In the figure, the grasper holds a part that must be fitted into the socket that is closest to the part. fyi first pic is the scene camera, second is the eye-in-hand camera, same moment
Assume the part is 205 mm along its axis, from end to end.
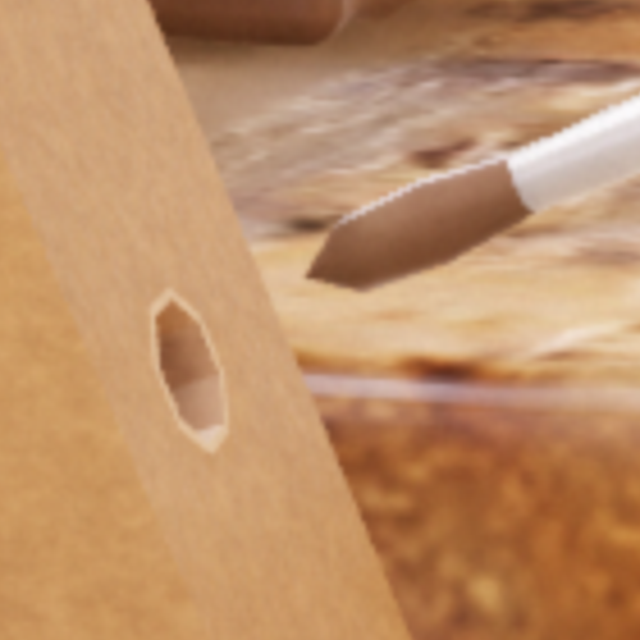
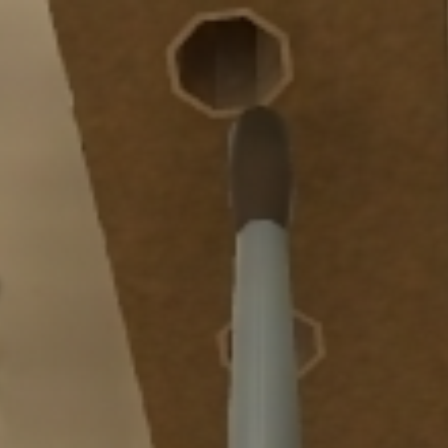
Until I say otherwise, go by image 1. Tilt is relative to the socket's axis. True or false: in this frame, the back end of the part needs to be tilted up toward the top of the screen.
False
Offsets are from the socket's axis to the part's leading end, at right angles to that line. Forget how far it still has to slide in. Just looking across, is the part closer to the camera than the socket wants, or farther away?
farther away
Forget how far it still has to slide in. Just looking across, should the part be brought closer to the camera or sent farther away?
closer
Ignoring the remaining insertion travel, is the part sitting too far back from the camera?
Yes.
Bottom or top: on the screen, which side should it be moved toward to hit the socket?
bottom
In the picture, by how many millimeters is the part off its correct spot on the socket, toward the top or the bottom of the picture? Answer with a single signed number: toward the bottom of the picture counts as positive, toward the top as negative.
-4 mm
